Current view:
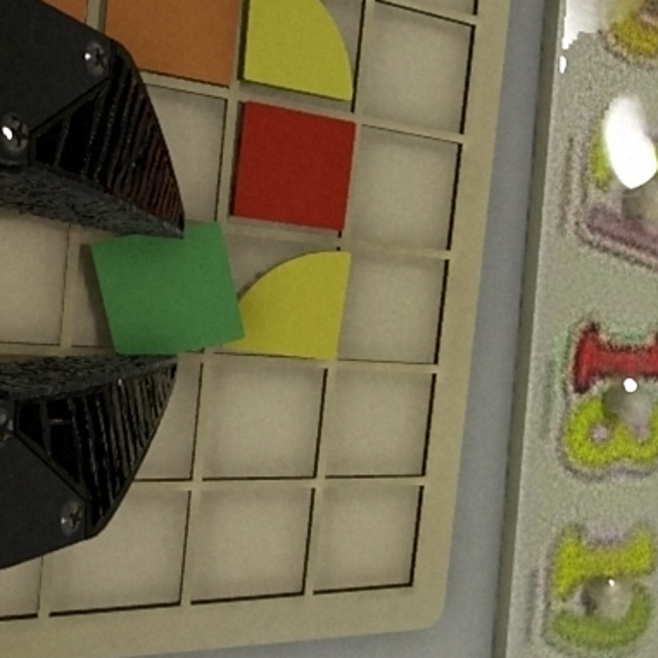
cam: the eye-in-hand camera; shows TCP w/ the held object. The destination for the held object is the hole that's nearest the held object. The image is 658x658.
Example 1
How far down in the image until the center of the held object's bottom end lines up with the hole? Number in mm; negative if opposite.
-1
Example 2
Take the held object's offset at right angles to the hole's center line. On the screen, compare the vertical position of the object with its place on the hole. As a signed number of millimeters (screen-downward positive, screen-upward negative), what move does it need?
-1 mm
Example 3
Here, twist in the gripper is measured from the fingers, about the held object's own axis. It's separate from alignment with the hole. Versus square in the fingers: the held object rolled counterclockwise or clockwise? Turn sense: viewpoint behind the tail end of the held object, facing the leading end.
Counterclockwise
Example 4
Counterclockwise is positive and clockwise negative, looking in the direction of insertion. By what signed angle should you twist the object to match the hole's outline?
-17°
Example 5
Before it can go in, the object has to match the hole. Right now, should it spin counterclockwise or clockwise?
clockwise
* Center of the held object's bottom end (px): x=169, y=292
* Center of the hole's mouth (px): x=145, y=287
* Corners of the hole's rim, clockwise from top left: x=81, y=215, x=216, y=231, x=204, y=354, x=69, y=347
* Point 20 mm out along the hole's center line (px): x=158, y=296
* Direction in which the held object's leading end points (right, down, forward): [-0.42, -0.02, 0.91]
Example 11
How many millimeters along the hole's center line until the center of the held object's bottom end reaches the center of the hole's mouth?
Unclear when looking along the axis: probably 0 to 16 mm. A look from the side would settle it.
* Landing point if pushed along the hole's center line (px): x=165, y=290
